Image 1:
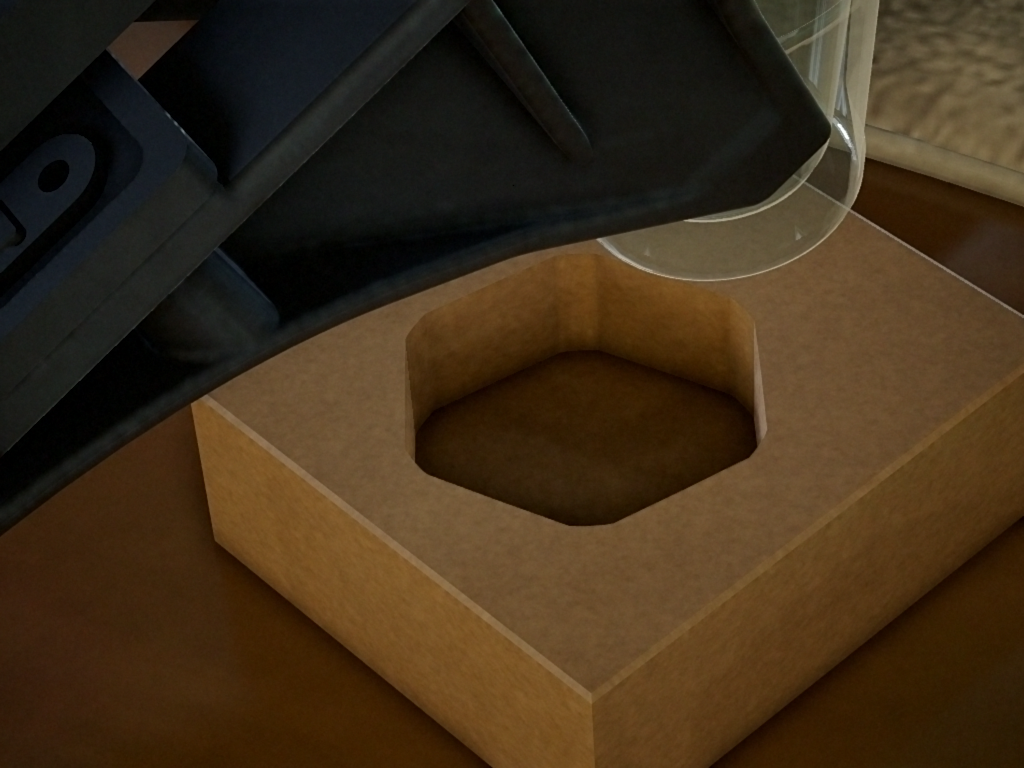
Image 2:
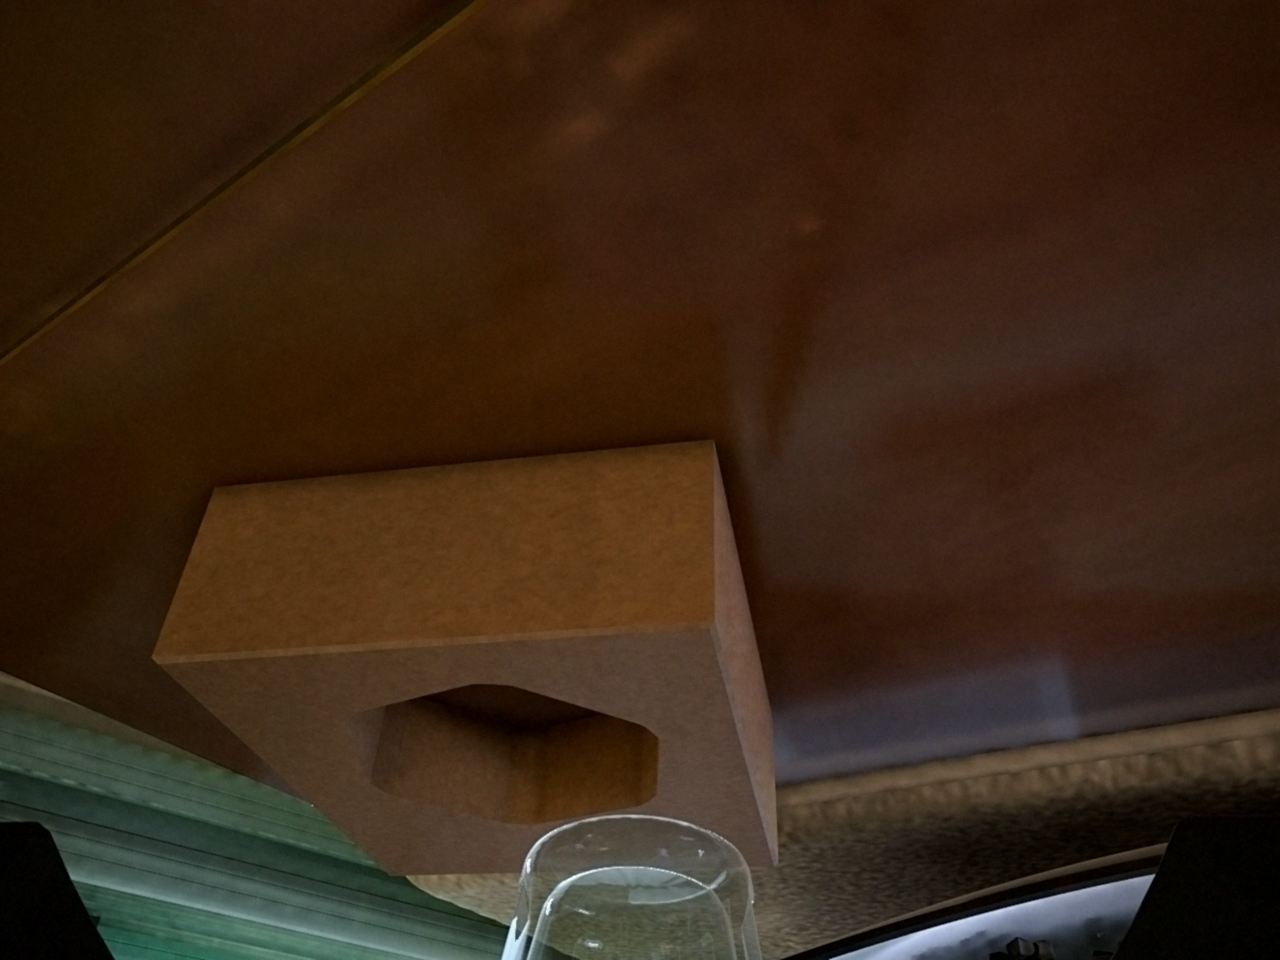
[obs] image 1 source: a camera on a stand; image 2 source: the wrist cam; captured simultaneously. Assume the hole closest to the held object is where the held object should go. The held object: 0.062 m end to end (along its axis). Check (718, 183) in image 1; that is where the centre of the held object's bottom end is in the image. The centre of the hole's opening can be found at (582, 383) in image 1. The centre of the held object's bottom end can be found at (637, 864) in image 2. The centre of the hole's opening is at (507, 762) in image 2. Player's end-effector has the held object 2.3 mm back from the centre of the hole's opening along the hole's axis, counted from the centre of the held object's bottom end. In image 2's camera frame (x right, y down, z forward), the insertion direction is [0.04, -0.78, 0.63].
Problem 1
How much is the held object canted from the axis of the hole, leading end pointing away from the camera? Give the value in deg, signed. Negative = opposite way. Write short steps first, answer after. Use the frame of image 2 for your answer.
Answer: Leading end at (637, 864)
10 mm back along its center line: (634, 926)
If it were straight, that would be at (634, 928)
The difference has a component of 2.1 px nearer to the camera
At about 1.95 px/mm, that's 2.1 / 1.95 = 1.1 mm
Its rear end leans asin(1.1 / 10) = 6° that way, so its leading end points further from the camera
Final answer: 6
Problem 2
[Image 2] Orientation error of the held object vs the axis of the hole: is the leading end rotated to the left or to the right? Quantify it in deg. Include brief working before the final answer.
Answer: Leading end at (637, 864)
10 mm back along its center line: (634, 926)
If it were straight, that would be at (634, 928)
The difference has a component of 0.6 px to the left
At about 6.45 px/mm, that's 0.6 / 6.45 = 0.1 mm
Its rear end leans asin(0.1 / 10) = 1° that way, so its leading end points to the right
Final answer: Right, 1 degree
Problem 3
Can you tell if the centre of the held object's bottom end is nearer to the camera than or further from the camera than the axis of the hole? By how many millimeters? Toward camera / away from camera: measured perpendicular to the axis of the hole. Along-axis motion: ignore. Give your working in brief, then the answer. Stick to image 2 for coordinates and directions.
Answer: Image 2: leading end at (637, 864), hole at (507, 762)
Image 1: leading end at (718, 183), hole at (582, 383)
Let g be the gap along the axis, d the offset away from image 2's camera, and s the offset to the right in image 2
s ≈ 20.5 mm
In image 2 it looks 13.7 mm out along the axis: 0.92 g + 0.4 d - 0.03 s = 13.7
In image 1 it looks 18.2 mm across the axis (right is positive): 0.89 d - 0.45 s = 18.2
Solving: g = 2.2 mm, d = 30.8 mm
Final answer: Further, 30.8 mm
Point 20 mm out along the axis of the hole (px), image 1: (576, 257)
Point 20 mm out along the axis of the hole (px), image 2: (489, 911)
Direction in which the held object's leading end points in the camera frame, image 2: [0.04, -0.70, 0.71]
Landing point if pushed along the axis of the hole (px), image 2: (637, 849)
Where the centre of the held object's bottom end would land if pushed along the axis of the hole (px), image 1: (718, 197)
